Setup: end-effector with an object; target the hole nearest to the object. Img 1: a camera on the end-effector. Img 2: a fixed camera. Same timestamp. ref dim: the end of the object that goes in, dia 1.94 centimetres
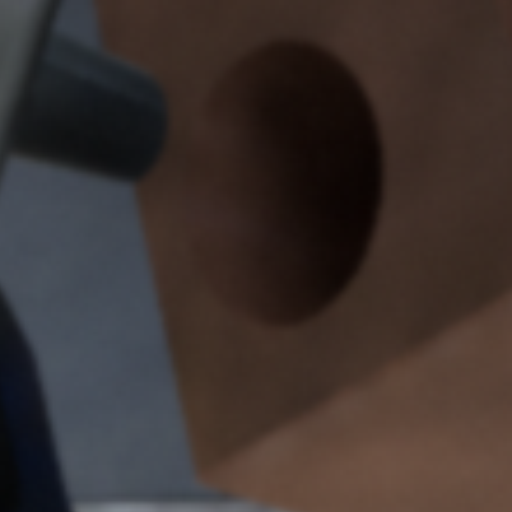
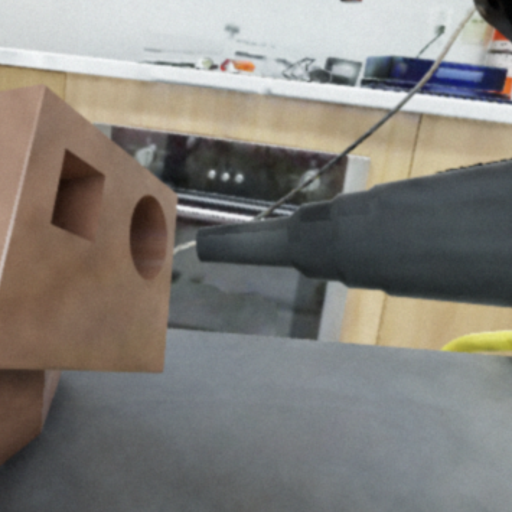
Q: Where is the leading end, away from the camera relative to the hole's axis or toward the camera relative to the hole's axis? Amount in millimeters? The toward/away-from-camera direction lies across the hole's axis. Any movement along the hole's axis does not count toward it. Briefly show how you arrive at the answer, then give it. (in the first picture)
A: The first picture: leading end at (129, 125), hole at (278, 179)
The second picture: leading end at (201, 244), hole at (149, 236)
Let g be the gap along the axis, d the offset away from the first picture's camera, and s the offset downward in the first picture
s ≈ 0.2 mm
In the first picture it looks 13.8 mm out along the axis: 0.71 g + 0.7 d = 13.8
In the second picture it looks 2.7 mm across the axis (down is positive): 0.81 d - 0.58 s = 2.7
Solving: g = 16.0 mm, d = 3.5 mm
So: away, 3.5 mm
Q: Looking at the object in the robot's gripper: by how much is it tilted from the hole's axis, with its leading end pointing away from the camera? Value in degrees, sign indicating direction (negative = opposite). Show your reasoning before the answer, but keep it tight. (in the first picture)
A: If it were straight, the object would be seen about 49° from end-on
It's seen about 48° from end-on
Its tail end leans 49 - 48 = 1° toward the camera, so its leading end points away from the camera
So: +1
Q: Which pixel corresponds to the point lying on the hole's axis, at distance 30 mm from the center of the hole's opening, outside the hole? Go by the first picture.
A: (39, 89)
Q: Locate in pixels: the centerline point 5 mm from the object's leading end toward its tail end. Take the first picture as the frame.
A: (89, 111)
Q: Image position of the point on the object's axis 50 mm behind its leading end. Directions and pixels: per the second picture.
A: (387, 237)
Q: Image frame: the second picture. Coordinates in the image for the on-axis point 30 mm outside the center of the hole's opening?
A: (245, 234)
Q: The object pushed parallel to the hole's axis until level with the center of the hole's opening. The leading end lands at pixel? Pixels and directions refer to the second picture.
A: (153, 245)
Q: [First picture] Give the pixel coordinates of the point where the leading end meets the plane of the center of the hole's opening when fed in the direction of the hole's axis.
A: (253, 171)
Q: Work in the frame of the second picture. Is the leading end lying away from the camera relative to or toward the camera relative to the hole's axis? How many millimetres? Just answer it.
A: away, 2.2 mm
